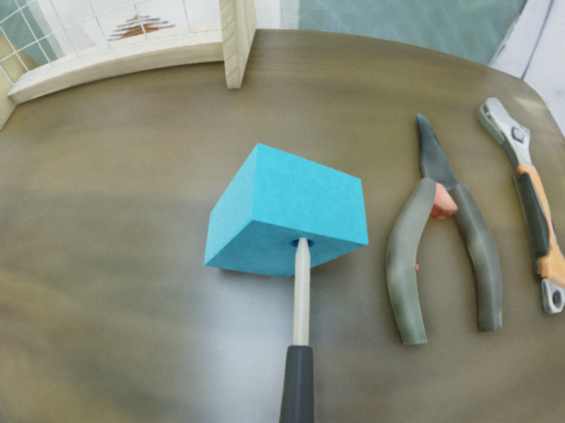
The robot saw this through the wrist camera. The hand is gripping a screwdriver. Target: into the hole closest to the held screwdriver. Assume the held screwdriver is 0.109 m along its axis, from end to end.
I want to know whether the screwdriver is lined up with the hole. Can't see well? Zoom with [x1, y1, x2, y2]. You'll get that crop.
[200, 210, 340, 350]
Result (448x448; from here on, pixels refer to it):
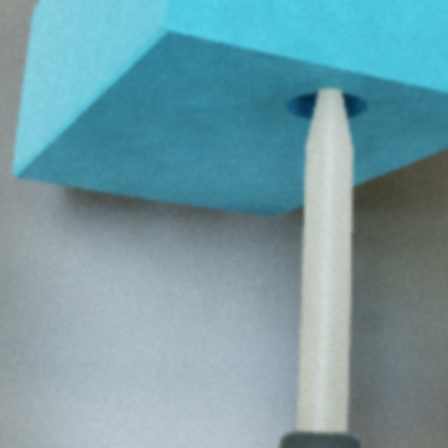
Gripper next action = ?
Shift the screwdriver 6.6 mm away from the camera. Then slide it straight in.
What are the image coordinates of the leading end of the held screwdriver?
(330, 92)
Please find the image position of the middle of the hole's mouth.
(326, 106)
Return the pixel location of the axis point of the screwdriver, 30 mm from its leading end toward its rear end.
(323, 388)
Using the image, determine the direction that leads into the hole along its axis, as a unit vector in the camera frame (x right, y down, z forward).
[0.02, -0.90, 0.44]
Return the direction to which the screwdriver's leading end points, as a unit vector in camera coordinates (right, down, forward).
[0.04, -0.91, 0.41]
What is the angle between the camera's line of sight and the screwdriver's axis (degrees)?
71 degrees
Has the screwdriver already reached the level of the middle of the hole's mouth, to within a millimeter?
Yes
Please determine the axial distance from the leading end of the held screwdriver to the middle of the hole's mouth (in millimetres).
0.7 mm
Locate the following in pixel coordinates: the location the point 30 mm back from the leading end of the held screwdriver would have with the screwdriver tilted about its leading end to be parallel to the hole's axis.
(329, 388)
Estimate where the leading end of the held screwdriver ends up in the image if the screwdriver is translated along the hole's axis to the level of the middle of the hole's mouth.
(330, 85)
